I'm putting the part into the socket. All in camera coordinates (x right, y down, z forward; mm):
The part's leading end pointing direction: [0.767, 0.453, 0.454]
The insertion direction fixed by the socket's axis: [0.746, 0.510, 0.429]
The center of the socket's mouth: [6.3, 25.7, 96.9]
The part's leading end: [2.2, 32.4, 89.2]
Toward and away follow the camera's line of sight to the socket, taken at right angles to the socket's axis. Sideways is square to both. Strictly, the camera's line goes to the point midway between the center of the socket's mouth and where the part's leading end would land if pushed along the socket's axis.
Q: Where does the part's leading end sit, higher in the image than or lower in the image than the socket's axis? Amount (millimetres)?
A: lower, 10 mm
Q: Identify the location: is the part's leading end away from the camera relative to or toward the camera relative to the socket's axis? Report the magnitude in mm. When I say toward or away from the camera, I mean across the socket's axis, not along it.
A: toward, 5 mm
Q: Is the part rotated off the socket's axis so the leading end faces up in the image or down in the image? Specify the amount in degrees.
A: up, 3.7°
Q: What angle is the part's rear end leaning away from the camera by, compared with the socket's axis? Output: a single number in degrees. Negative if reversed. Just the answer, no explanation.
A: -0.7
